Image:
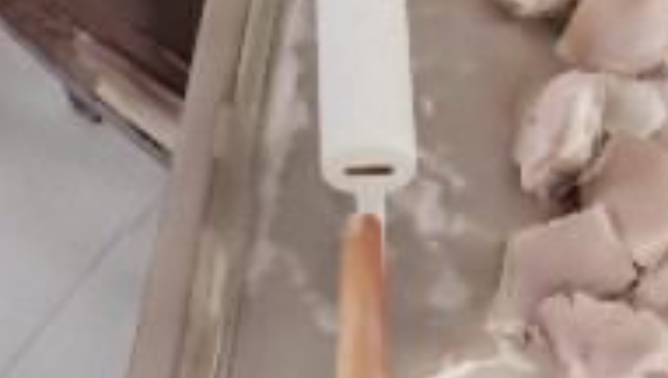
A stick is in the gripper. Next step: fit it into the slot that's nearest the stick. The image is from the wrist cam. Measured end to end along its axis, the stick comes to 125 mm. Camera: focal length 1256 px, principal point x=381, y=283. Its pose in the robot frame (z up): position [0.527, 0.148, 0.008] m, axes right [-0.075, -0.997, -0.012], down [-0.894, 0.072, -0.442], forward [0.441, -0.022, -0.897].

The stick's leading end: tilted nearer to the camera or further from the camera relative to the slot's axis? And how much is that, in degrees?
further, 20 degrees

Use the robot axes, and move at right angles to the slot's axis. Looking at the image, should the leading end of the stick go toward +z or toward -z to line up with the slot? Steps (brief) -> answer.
Move to the right ≈ 1.5 mm, along [-0.03, -1.00, 0.00]
Move further from the camera ≈ -3.5 mm, along [0.00, 0.00, -1.00]
z: 1.5 × 0.0 + -3.5 × -1.0 = 3.5 mm
So: +z

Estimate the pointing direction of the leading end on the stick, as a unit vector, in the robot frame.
[0.94, -0.06, -0.35]

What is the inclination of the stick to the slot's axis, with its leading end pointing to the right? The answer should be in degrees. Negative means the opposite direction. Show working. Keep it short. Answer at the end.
Leading end at x=362, y=218
30 mm back along its center line: x=362, y=341
If it were straight, that would be at x=369, y=376
The difference has a component of 5.3 px to the left
At about 6.18 px/mm, that's 5.3 / 6.18 = 0.9 mm
Its tail end leans asin(0.9 / 30) = 2° that way, so its leading end points to the right
So: 2

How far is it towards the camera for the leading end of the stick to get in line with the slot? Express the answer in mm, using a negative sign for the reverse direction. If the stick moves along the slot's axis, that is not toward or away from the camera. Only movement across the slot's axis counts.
3.5

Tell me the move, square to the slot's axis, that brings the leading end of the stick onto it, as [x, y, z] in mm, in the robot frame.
[0.0, -1.5, 3.5]

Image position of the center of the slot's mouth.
x=369, y=170

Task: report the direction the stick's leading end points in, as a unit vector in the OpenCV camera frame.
[-0.01, -0.69, 0.72]

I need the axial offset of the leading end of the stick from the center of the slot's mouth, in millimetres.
7.4 mm

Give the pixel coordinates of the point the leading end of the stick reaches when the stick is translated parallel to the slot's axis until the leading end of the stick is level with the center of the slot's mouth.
x=360, y=181
